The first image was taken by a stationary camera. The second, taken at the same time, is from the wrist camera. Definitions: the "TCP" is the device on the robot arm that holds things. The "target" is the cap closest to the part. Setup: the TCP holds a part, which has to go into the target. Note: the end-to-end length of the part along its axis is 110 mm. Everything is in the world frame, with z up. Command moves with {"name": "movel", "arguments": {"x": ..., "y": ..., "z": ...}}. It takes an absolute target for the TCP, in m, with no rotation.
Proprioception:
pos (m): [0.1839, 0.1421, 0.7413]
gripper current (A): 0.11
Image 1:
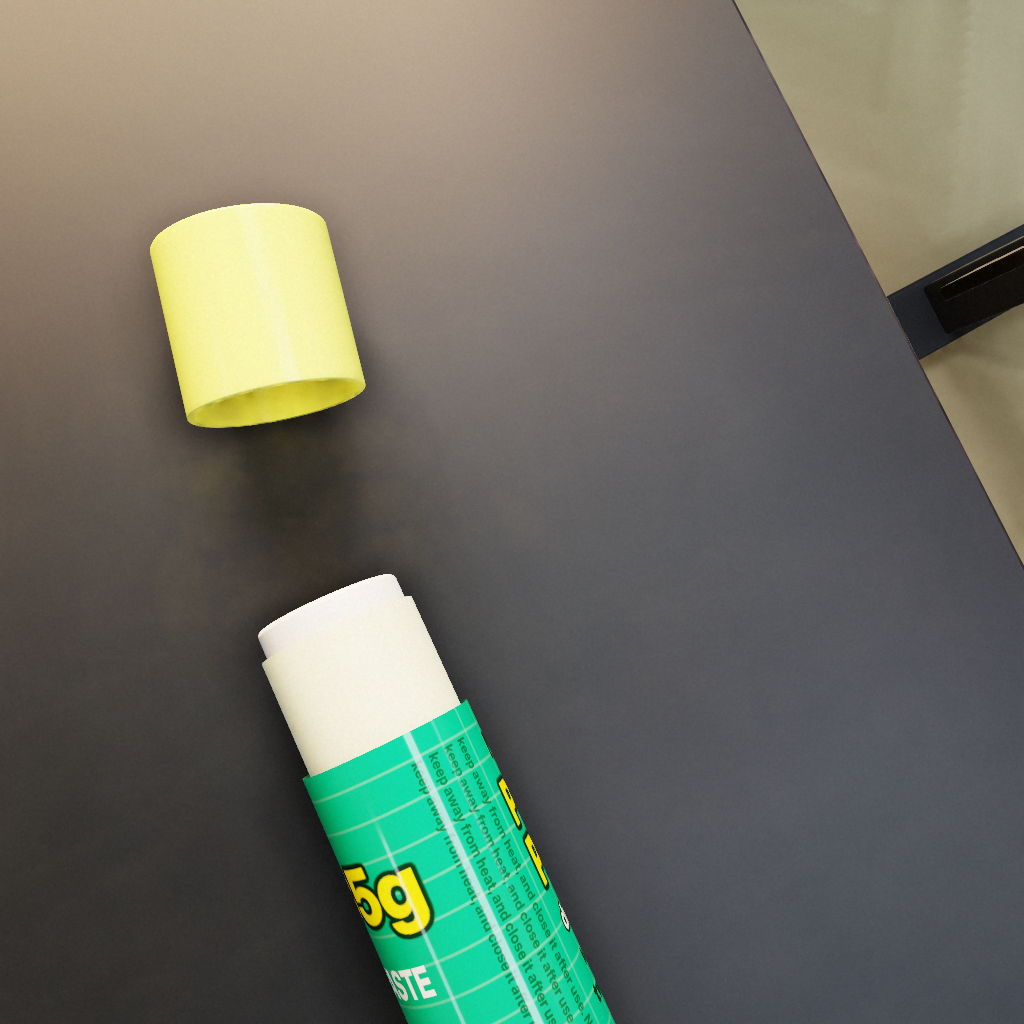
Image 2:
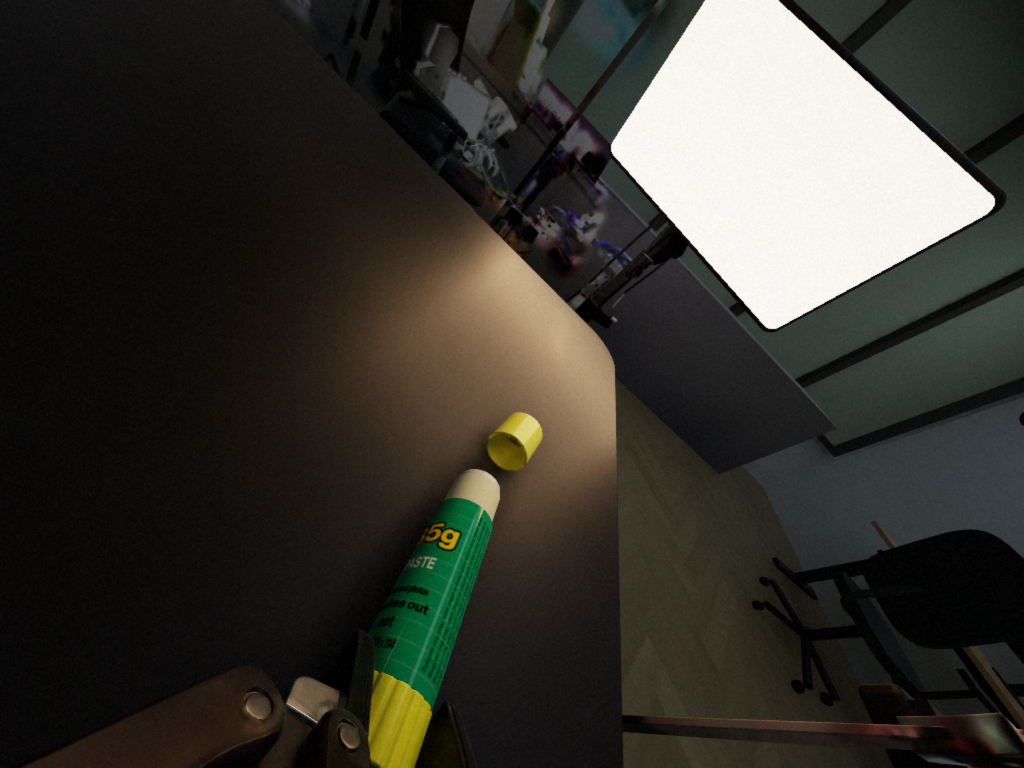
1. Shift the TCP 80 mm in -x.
{"name": "movel", "arguments": {"x": 0.1039, "y": 0.1421, "z": 0.7413}}
